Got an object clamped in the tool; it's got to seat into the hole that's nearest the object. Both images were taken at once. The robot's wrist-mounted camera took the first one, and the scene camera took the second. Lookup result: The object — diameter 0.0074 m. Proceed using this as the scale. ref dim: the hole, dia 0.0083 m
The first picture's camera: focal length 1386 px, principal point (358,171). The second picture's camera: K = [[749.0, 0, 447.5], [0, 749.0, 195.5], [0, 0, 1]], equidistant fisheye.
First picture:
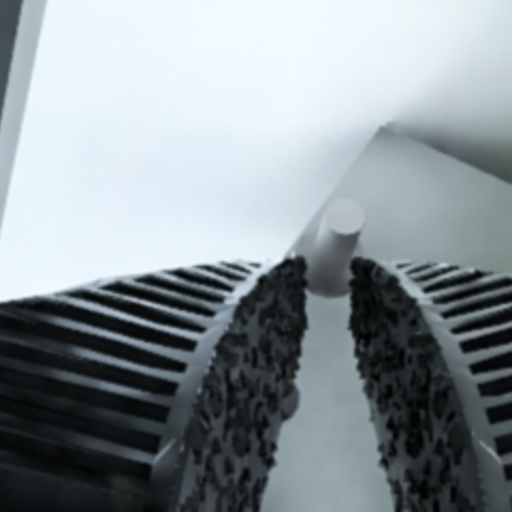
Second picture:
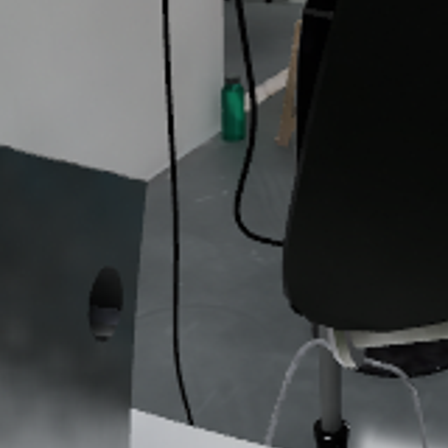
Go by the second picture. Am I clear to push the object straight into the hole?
No. Tilt the object's back end 12° toward the bottom of the picture and 8° away from the viewer, pivoting on its leading end. Move the object 4.4 mm away from the viewer. Then push it straight in.
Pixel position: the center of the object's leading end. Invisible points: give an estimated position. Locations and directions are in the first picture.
(327,269)
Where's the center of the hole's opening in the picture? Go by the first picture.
(264,395)
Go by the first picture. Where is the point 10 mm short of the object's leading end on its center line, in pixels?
(343,221)
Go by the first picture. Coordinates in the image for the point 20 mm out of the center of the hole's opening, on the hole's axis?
(286,281)
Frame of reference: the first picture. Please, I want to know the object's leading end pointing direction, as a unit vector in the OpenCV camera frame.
[-0.17, 0.51, 0.85]
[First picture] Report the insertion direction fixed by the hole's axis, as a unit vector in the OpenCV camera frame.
[-0.16, 0.70, 0.69]
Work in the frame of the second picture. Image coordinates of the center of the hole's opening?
(106,304)
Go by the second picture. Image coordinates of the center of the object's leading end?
(334,330)
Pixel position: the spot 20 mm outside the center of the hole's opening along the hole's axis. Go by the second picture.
(285,328)
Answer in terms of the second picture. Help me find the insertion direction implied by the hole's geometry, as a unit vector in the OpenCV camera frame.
[-1.00, -0.09, 0.02]
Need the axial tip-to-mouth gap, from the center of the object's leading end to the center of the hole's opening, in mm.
25.6
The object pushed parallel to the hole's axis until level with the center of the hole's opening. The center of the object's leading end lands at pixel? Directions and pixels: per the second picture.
(88,298)
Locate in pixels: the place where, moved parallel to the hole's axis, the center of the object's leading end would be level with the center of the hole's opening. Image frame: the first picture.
(294,418)
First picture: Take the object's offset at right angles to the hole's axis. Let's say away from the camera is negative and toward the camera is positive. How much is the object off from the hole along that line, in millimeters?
+2.2 mm
